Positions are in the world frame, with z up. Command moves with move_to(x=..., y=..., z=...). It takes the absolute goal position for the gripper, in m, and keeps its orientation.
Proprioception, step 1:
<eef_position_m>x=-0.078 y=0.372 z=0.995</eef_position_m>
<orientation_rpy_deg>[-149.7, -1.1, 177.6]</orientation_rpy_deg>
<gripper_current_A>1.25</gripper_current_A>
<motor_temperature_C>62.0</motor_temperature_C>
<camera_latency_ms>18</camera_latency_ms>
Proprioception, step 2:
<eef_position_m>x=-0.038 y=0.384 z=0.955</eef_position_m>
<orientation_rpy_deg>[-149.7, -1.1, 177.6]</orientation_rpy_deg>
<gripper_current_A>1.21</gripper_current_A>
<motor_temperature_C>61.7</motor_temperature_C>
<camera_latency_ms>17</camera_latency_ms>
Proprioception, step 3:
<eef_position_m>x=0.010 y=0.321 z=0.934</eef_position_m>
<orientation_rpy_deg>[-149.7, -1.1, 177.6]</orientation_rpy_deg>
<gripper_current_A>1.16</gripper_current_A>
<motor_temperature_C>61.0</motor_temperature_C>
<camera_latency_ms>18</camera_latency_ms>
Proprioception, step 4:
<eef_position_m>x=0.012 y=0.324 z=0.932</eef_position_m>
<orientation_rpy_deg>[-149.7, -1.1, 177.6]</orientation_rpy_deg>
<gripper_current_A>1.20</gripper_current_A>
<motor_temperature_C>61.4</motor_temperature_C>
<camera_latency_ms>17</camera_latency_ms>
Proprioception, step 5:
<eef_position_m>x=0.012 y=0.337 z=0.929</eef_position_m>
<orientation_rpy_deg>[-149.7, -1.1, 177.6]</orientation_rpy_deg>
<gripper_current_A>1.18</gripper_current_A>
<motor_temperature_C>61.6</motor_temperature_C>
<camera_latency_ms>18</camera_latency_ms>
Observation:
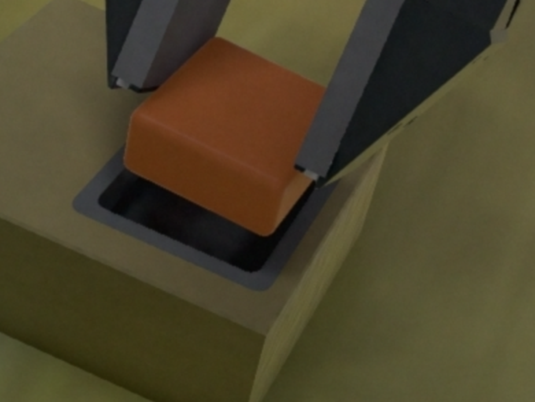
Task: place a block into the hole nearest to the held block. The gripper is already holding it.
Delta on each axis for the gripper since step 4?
x=0.000 y=0.013 z=-0.003
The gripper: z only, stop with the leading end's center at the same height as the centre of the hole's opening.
move_to(x=0.012, y=0.337, z=0.922)
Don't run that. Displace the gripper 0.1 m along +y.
move_to(x=0.012, y=0.437, z=0.929)
